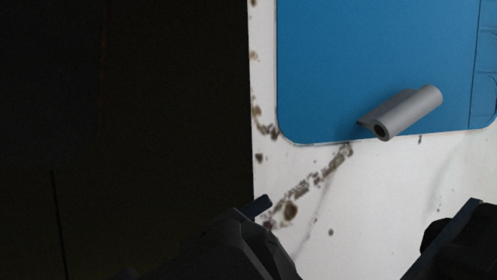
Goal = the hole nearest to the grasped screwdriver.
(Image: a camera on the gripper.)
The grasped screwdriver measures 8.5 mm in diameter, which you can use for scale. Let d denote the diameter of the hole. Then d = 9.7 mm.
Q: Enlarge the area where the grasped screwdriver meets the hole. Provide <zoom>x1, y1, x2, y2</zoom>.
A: <zoom>190, 50, 400, 260</zoom>
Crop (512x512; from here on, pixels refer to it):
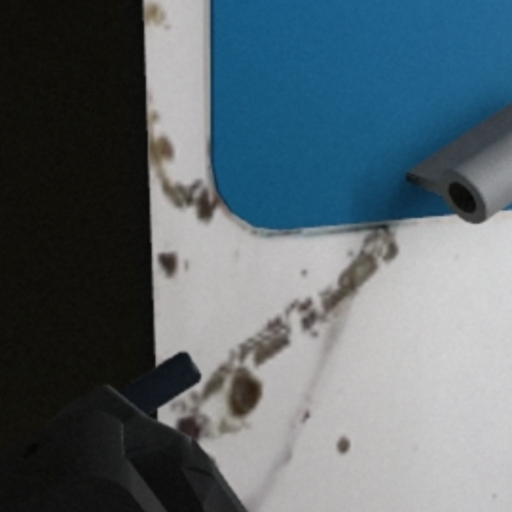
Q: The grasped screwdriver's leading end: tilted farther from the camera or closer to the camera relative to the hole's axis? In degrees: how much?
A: 12° closer
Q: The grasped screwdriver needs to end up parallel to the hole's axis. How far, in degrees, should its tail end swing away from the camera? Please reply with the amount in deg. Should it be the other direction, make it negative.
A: -12
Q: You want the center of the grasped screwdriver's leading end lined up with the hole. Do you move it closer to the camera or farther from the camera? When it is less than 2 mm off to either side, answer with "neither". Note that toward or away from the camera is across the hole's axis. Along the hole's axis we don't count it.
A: Farther
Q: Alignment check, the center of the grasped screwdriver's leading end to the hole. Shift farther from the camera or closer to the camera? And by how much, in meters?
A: 0.0060 m farther
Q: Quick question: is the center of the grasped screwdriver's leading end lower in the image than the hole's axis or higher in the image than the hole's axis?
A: Higher
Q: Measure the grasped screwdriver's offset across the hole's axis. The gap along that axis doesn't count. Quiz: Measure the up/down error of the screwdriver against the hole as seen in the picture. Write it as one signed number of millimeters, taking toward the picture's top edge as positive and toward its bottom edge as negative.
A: +3.4 mm
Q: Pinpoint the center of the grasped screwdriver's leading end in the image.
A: [194, 363]
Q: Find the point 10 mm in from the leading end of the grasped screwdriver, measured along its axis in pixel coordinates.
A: [159, 386]
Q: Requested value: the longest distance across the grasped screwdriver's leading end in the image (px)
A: 36
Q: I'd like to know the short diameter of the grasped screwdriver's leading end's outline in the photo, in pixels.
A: 2
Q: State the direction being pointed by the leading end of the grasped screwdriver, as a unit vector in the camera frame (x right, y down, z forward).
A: [0.84, -0.54, -0.01]
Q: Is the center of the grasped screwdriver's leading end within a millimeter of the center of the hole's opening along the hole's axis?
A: No
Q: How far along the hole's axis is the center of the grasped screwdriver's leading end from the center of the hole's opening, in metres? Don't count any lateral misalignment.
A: 0.0864 m
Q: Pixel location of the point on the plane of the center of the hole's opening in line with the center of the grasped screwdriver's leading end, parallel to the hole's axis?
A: [464, 180]
